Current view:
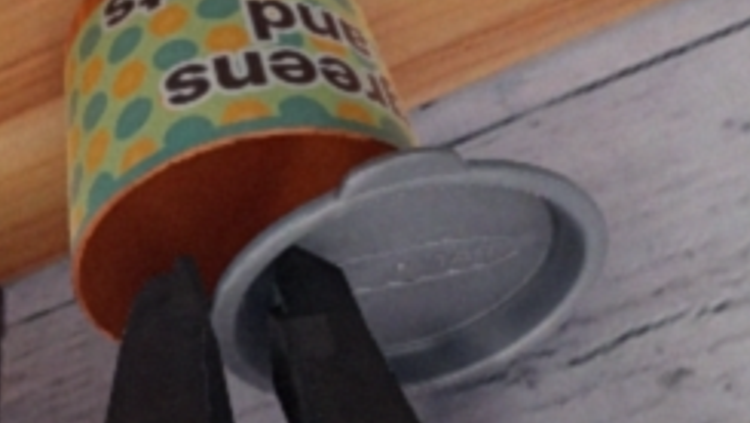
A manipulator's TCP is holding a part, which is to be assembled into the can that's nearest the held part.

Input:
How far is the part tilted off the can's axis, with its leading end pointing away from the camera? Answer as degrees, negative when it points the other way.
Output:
-1
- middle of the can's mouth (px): [264, 260]
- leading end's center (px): [400, 265]
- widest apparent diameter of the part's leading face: 327 px
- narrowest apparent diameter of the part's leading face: 176 px
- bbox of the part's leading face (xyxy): [240, 157, 556, 351]
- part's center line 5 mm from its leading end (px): [409, 292]
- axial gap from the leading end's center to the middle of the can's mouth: 5.6 mm
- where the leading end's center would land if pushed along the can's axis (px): [391, 236]
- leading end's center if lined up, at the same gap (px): [270, 289]
